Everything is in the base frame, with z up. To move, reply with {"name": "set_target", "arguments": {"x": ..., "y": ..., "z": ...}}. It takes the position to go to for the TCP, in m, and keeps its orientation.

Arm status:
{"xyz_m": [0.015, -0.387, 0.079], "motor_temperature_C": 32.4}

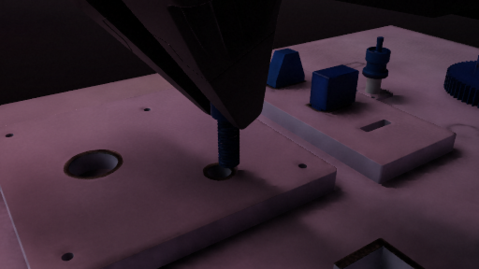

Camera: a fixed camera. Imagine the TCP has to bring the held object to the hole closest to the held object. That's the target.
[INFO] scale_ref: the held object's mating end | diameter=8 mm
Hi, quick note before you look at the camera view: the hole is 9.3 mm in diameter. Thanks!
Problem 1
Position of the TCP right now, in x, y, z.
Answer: [0.015, -0.387, 0.079]

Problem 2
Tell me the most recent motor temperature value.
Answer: 32.4 C

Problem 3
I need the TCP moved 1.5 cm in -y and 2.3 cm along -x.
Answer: {"name": "set_target", "arguments": {"x": -0.008, "y": -0.402, "z": 0.079}}
